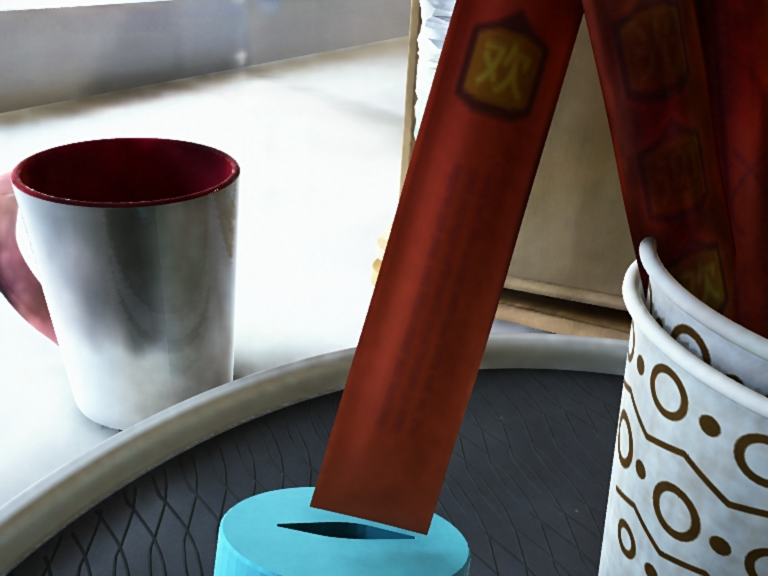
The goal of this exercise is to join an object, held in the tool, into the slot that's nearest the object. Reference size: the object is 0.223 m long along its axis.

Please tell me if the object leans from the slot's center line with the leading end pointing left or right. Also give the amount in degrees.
9° left
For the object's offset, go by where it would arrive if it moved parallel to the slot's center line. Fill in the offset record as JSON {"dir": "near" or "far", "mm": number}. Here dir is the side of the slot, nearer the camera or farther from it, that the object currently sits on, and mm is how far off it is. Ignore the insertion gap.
{"dir": "near", "mm": 5}
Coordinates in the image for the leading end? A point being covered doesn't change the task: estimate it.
(368, 520)
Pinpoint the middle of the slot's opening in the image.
(346, 530)
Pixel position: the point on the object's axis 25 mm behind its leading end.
(402, 407)
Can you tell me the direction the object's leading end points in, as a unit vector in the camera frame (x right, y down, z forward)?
[-0.28, 0.96, 0.04]
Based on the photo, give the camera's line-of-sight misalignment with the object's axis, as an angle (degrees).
69
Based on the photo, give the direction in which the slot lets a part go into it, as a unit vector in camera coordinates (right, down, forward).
[-0.13, 0.99, 0.04]
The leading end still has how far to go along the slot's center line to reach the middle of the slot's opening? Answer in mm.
5 mm
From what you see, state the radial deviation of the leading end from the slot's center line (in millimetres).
7
